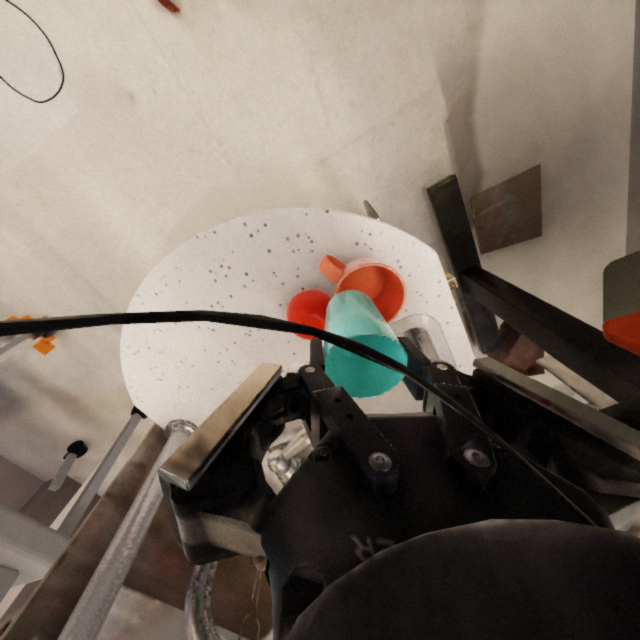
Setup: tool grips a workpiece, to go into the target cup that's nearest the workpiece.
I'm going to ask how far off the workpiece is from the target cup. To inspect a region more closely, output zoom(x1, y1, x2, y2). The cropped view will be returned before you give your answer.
zoom(260, 240, 430, 410)
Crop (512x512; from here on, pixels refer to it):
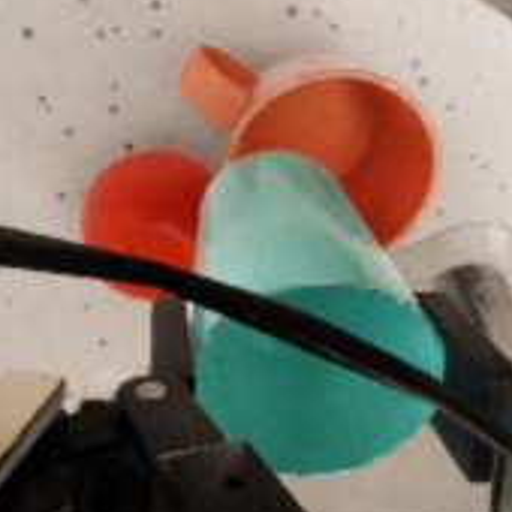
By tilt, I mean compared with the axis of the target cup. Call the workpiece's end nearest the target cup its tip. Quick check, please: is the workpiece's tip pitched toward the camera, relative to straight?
Yes
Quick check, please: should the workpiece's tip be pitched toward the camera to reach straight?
No
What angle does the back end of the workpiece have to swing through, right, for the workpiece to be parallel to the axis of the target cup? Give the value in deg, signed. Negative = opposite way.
0
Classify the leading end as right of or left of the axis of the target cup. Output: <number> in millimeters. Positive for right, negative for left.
-17.3
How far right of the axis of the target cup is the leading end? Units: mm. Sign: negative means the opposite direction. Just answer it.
-17.3
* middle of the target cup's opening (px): [330, 177]
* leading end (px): [271, 213]
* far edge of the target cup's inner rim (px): [354, 261]
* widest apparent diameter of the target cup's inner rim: 208 px
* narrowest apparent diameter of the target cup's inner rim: 182 px
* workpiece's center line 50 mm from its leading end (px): [301, 336]
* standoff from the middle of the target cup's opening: 11.1 mm
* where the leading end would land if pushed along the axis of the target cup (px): [267, 195]
